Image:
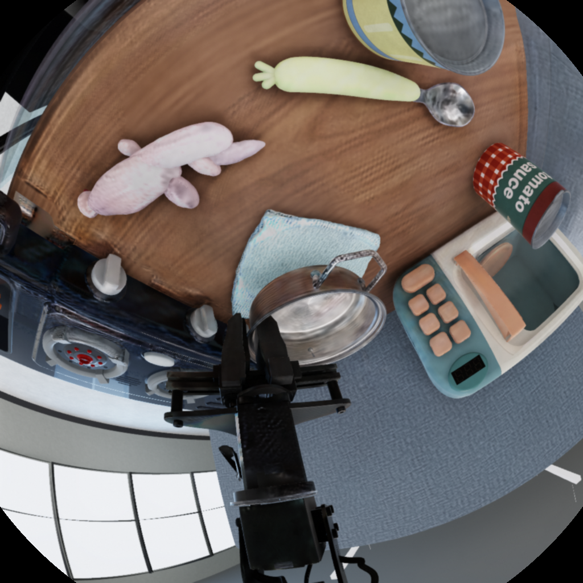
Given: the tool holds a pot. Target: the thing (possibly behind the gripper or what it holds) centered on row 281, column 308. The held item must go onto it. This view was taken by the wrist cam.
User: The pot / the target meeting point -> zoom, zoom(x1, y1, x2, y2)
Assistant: zoom(130, 50, 460, 380)
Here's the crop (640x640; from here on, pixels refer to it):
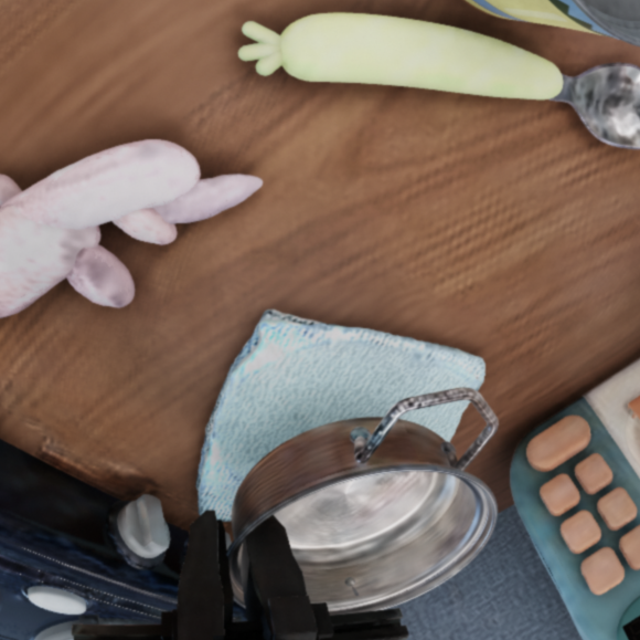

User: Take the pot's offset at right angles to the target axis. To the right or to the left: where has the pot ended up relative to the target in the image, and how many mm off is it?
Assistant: To the left, 7.4 mm

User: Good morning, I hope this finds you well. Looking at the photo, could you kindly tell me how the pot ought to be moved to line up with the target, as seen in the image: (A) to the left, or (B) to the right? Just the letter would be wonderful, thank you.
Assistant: B

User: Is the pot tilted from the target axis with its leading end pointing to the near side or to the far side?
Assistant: Far side

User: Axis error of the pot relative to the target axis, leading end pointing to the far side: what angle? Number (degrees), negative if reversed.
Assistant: 2

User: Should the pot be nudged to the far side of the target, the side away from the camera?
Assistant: Yes

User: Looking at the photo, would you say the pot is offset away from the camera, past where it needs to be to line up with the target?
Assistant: No

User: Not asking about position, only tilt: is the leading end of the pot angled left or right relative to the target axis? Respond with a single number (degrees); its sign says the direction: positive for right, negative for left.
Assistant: 3

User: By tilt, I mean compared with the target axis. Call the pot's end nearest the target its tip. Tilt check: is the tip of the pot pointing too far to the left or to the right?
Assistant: right
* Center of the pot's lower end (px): (344, 492)
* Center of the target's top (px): (346, 448)
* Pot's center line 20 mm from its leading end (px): (357, 534)
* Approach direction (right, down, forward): [-0.25, -0.76, 0.60]
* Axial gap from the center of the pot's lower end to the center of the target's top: 33.1 mm
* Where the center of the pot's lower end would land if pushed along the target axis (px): (322, 432)
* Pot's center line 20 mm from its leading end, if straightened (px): (360, 534)
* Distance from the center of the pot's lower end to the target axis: 18.2 mm
